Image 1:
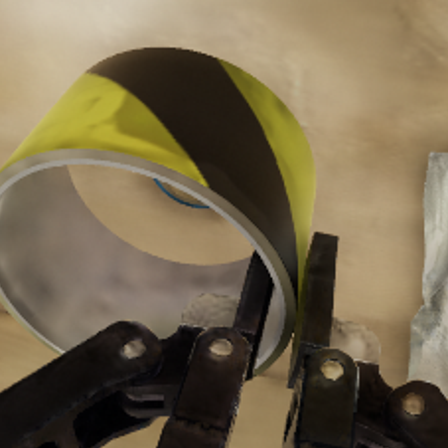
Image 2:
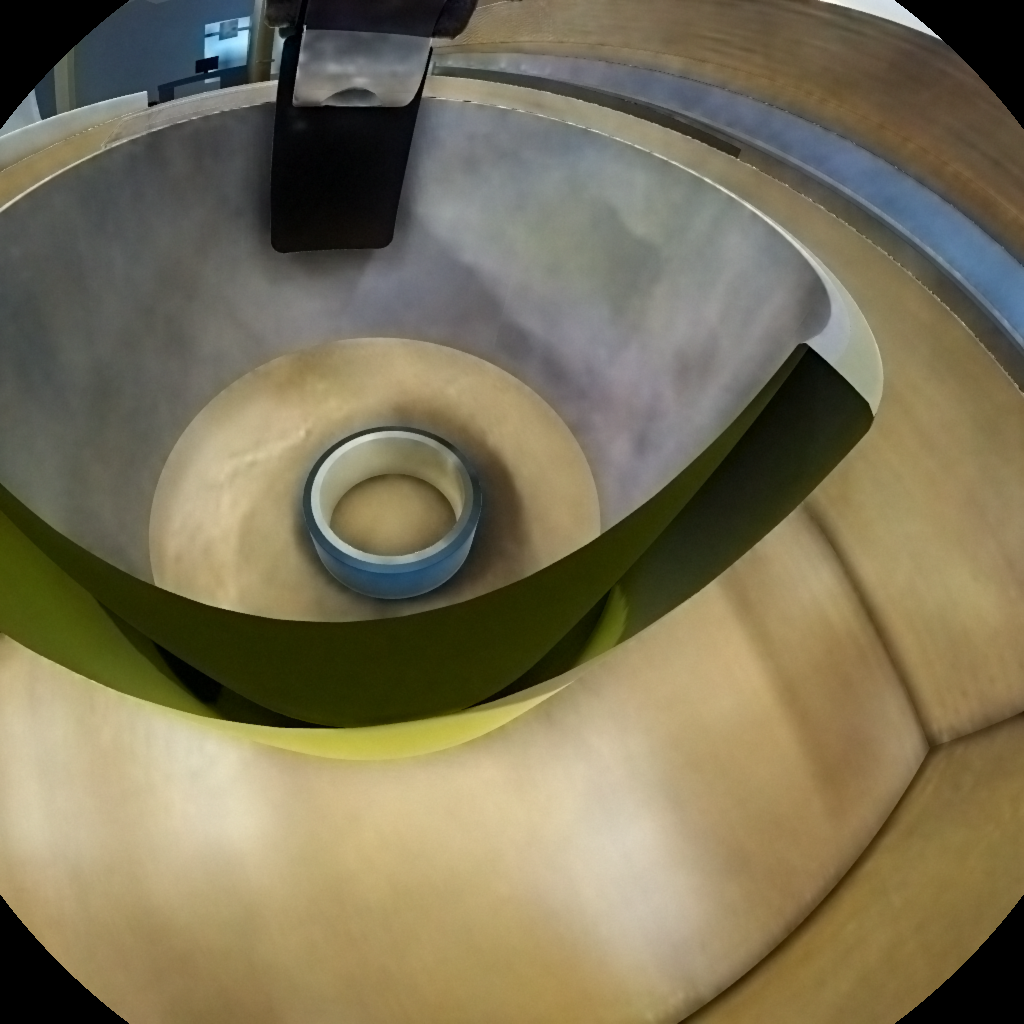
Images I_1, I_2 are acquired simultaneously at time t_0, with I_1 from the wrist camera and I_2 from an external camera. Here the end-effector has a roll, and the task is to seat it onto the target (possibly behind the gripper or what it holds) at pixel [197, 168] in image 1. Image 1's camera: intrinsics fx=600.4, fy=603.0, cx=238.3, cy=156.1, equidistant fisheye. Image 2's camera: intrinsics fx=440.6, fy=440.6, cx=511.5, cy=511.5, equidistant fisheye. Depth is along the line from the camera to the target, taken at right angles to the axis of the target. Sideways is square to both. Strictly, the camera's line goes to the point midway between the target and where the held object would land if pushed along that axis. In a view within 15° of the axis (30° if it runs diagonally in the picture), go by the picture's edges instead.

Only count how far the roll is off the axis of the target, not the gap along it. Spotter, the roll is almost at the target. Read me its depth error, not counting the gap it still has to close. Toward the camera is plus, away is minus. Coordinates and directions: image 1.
+3.2 mm

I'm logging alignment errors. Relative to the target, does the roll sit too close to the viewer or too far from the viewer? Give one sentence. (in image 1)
It sits too close to the viewer.

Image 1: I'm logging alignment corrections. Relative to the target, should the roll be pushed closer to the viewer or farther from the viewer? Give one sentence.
It should be pushed farther from the viewer.

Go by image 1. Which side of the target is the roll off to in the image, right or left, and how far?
Left, 4.8 mm

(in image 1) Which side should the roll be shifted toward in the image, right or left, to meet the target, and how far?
Right, 4.8 mm

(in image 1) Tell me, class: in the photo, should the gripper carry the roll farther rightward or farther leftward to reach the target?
It should carry it farther rightward.
